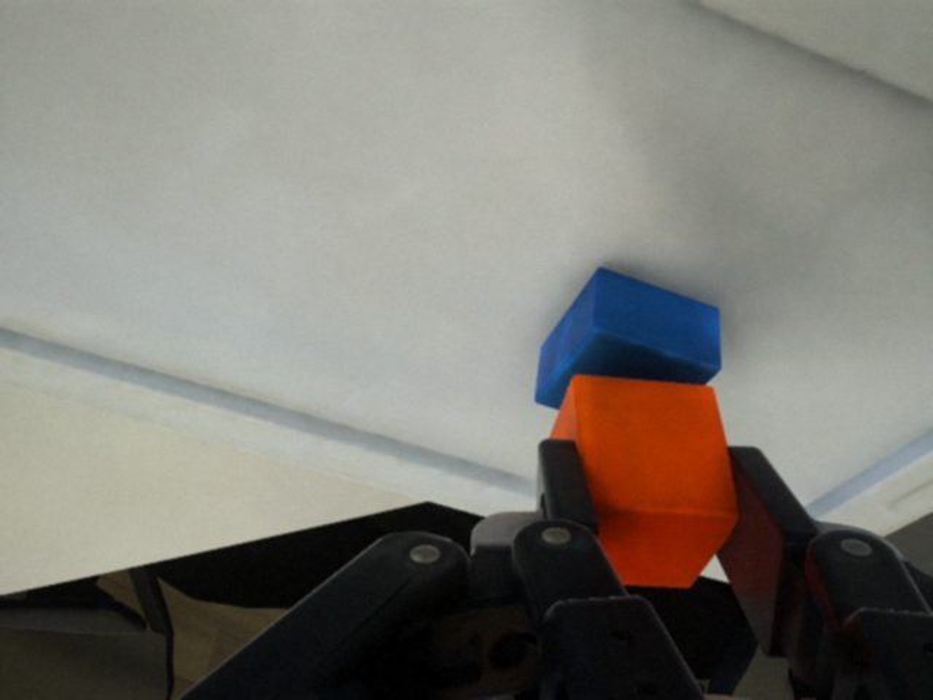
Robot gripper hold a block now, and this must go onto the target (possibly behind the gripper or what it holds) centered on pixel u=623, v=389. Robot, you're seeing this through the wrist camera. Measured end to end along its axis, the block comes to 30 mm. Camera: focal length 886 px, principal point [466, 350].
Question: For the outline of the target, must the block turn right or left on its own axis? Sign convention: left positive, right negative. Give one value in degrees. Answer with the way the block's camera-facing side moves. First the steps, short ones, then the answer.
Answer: Across its leading end, its midline runs from [555, 416] to [690, 426]
Matched to the target, that would run from [559, 408] to [684, 434]
So it's rolled about 11° left
Final answer: -11
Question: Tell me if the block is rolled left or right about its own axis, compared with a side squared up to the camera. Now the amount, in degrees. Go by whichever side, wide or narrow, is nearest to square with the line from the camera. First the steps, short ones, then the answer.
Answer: Across its leading end, its midline runs from [555, 416] to [690, 426]
Square to the camera, that would run from [554, 430] to [694, 412]
So it's rolled about 21° right
Final answer: 21° right
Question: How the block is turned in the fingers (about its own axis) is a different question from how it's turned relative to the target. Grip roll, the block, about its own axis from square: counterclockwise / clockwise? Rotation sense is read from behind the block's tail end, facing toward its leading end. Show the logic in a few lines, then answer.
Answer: Across its leading end, its midline runs from [555, 416] to [690, 426]
Square in the fingers, that would run from [554, 421] to [692, 421]
So it's rolled about 8° clockwise
Final answer: clockwise
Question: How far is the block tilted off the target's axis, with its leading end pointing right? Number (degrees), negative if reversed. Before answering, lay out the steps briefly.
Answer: Leading end at [623, 421]
30 mm back along its center line: [643, 552]
If it were straight, that would be at [617, 556]
The difference has a component of 25.1 px right
At about 5.42 px/mm, that's 25.1 / 5.42 = 4.6 mm
Its tail end leans asin(4.6 / 30) = 9° that way, so its leading end points left
Final answer: -9
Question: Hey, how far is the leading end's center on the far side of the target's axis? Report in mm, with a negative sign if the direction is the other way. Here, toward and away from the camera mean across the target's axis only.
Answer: -3.3
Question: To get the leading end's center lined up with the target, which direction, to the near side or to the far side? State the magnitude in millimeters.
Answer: 3.3 mm to the far side
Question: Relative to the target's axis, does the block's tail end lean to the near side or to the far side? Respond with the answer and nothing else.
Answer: near side
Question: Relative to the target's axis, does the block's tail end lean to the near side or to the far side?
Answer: near side
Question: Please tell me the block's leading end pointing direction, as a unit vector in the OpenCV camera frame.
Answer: [-0.01, -0.76, 0.65]
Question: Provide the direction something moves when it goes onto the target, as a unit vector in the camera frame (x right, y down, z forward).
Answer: [0.14, -0.81, 0.58]
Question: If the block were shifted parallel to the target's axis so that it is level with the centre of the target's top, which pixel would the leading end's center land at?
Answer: [625, 380]
